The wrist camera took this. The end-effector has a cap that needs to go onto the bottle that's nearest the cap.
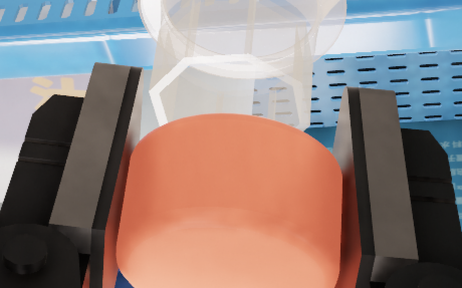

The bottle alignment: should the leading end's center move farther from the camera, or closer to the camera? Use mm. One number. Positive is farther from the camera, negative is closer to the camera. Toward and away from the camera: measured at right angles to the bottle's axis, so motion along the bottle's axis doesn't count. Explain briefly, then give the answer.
Leading end at (236, 167), bottle at (229, 109)
Gap along the axis ≈ 13.4 mm
Pushed straight on, it lands at (242, 95)
Its miss has a component of 14.7 px closer to the camera
Scale that way ≈ 4.56 px/mm
Offset = 14.7 / 4.56 = 3.2 mm
So: 3.2
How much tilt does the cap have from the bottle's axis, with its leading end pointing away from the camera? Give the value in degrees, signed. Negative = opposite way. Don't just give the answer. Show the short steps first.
Leading end at (236, 167)
10 mm back along its center line: (230, 231)
If it were straight, that would be at (231, 226)
The difference has a component of 5.4 px farther from the camera
At about 4.46 px/mm, that's 5.4 / 4.46 = 1.2 mm
Its rear end leans asin(1.2 / 10) = 7° that way, so its leading end points closer to the camera
So: -7
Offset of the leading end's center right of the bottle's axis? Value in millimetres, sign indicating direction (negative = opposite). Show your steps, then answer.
Leading end at (236, 167), bottle at (229, 109)
Gap along the axis ≈ 13.4 mm
Pushed straight on, it lands at (242, 95)
Its miss has a component of 11.6 px right
Scale that way ≈ 6.88 px/mm
Offset = 11.6 / 6.88 = 1.7 mm
So: 1.7
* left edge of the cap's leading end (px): (131, 157)
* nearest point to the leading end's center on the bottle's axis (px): (222, 181)
